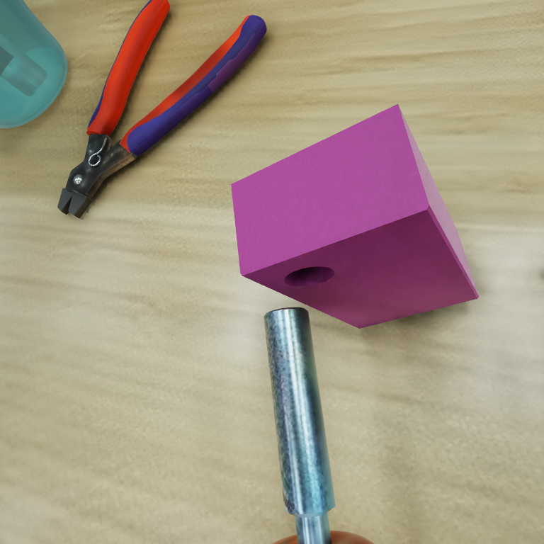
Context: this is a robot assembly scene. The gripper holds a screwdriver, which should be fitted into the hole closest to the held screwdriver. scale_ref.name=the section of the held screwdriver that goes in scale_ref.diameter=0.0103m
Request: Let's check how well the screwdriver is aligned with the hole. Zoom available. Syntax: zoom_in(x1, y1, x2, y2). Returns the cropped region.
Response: zoom_in(210, 190, 480, 460)
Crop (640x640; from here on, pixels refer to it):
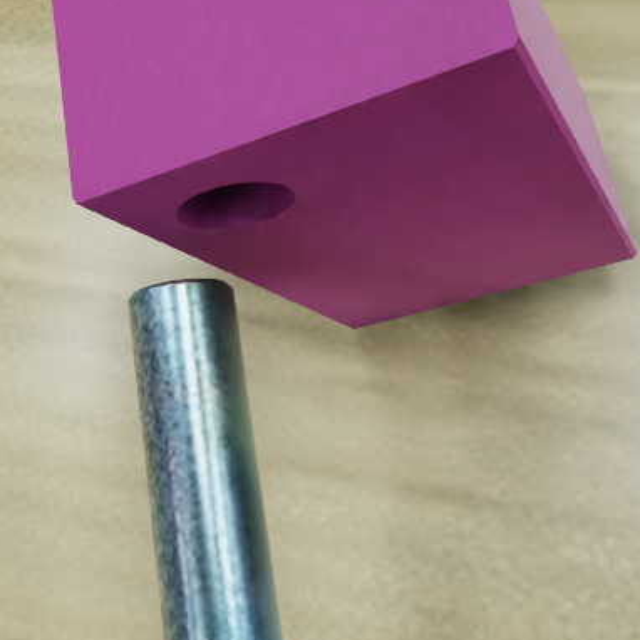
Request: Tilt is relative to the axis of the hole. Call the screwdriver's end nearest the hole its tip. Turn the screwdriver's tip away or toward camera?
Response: away
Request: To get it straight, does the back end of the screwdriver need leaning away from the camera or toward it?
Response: Toward the camera
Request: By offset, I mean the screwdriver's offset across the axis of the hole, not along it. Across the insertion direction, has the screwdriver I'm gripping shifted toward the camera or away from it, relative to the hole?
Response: It has shifted away from the camera.
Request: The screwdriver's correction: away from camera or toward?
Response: Toward the camera.
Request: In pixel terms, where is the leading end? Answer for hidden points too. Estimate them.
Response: (179, 290)
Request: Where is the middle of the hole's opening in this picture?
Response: (235, 206)
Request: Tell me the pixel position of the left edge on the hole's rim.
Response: (176, 216)
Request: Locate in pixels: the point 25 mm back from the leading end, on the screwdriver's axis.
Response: (214, 564)
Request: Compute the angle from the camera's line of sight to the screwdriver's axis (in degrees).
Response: 77°
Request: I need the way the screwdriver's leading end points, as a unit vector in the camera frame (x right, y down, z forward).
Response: [-0.11, -0.94, 0.31]
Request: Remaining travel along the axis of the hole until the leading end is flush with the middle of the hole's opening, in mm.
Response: 5.3 mm
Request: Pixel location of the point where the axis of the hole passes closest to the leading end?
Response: (245, 260)
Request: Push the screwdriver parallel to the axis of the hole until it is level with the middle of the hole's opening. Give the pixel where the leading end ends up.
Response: (172, 239)
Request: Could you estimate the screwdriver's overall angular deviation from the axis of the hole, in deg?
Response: 4°
